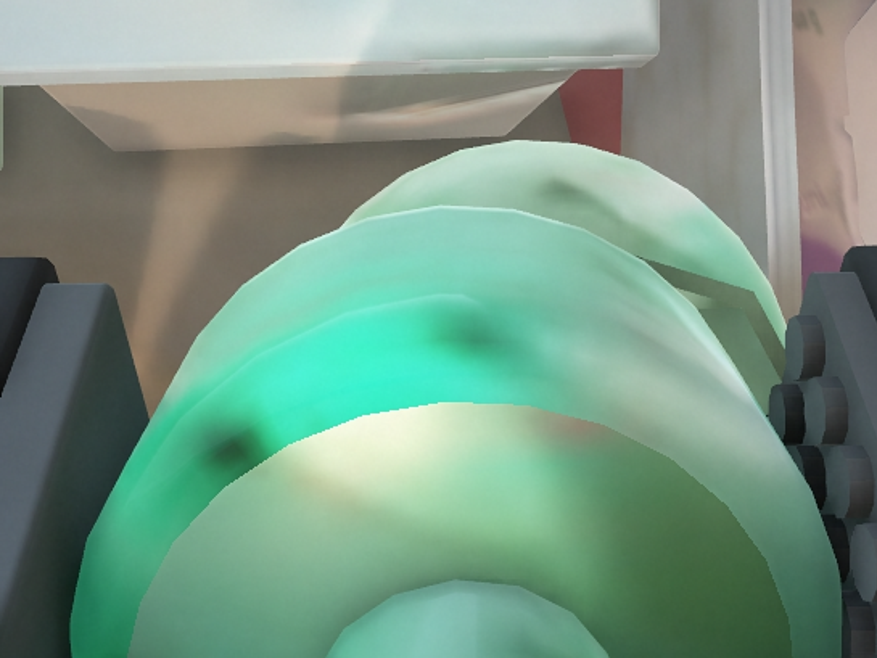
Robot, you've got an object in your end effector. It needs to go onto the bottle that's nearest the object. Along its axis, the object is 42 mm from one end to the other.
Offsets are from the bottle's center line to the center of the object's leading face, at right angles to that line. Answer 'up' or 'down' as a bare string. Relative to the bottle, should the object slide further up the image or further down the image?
up
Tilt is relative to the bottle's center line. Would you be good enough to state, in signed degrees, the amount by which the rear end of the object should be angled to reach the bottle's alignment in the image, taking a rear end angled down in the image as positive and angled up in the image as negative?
-20°
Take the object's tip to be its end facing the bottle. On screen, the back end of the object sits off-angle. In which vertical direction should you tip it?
Up
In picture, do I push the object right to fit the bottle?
Yes
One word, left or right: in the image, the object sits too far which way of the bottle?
left
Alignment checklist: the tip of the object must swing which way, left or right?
left
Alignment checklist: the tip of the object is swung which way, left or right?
right
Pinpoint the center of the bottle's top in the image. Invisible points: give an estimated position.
(640, 444)
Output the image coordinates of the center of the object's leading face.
(459, 492)
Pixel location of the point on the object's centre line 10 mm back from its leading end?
(462, 595)
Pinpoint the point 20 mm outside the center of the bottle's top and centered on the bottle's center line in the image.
(744, 483)
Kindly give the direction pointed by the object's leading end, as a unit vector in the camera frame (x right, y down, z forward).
[-0.06, -0.31, 0.95]
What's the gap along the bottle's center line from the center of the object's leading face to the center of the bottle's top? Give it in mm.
16.0 mm
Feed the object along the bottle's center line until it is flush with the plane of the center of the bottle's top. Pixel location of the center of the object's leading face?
(429, 458)
